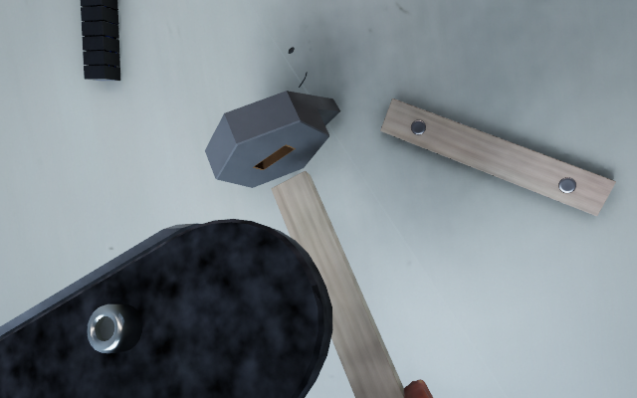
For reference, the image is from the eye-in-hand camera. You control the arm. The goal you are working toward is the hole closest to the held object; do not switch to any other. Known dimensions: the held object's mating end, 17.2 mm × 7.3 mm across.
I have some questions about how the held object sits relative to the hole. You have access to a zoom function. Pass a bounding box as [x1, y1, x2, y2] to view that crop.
[190, 100, 410, 320]
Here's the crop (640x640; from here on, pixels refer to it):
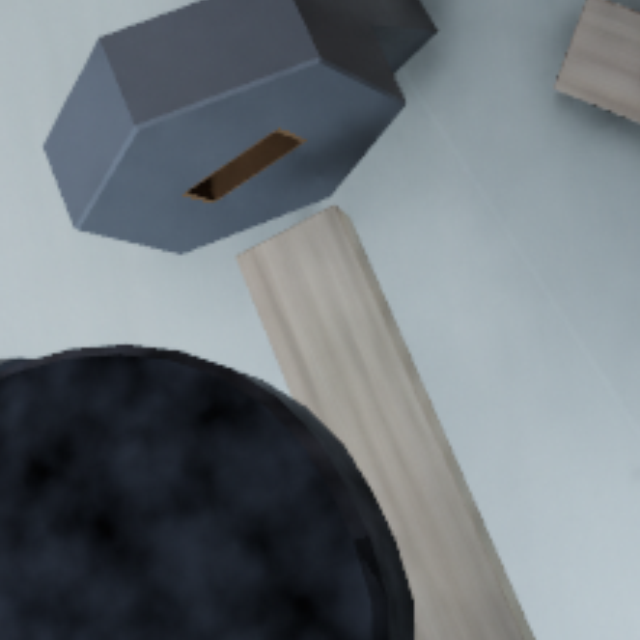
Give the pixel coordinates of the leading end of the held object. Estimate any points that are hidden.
(292, 235)
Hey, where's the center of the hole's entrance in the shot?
(244, 167)
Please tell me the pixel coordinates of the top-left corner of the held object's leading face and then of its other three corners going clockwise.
(233, 255), (334, 202), (350, 215), (252, 267)
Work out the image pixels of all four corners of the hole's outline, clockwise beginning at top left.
(186, 192), (275, 131), (302, 142), (215, 201)
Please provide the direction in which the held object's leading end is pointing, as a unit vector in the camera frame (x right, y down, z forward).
[-0.38, -0.87, 0.32]
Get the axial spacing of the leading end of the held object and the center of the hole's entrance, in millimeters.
14.8
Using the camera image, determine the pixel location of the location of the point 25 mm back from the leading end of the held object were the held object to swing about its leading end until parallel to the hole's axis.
(357, 383)
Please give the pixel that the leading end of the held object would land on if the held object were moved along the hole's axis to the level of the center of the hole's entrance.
(256, 152)
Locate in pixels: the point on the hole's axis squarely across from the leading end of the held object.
(279, 249)
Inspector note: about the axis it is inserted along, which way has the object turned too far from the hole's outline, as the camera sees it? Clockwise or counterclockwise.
clockwise
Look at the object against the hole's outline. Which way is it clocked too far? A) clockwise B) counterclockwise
A
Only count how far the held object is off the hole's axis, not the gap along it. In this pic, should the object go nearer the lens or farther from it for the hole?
Farther
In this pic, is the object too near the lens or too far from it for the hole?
Too near
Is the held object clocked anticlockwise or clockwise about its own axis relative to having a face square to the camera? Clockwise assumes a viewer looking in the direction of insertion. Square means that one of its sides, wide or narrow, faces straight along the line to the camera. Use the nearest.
anticlockwise
